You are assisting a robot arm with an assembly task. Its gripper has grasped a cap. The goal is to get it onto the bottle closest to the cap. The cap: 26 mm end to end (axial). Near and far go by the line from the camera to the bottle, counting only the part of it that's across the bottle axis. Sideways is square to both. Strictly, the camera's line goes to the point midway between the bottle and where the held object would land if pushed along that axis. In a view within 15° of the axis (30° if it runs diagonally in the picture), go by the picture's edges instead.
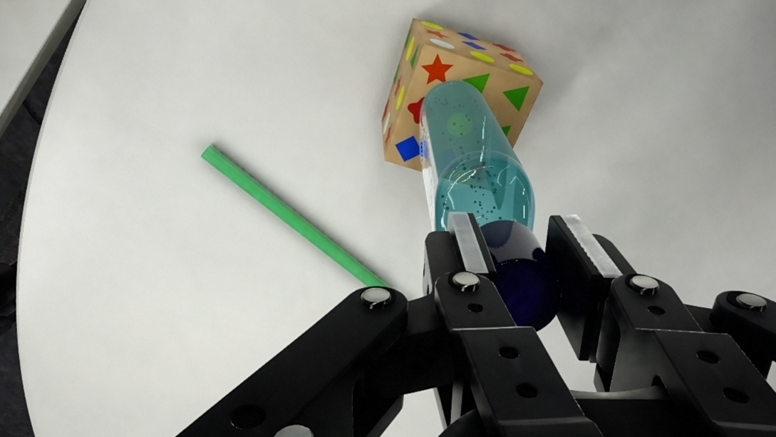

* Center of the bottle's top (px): [489, 240]
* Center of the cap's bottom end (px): [501, 254]
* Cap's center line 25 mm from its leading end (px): [516, 297]
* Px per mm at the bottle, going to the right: 3.3
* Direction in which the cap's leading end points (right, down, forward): [0.04, -0.42, 0.91]
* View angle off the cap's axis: 27°
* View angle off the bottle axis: 33°
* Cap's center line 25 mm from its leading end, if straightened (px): [518, 307]
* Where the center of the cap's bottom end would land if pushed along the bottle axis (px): [495, 238]

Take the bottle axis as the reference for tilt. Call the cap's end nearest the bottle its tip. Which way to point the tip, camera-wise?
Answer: Toward the camera.

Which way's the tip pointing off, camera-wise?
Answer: Away from the camera.
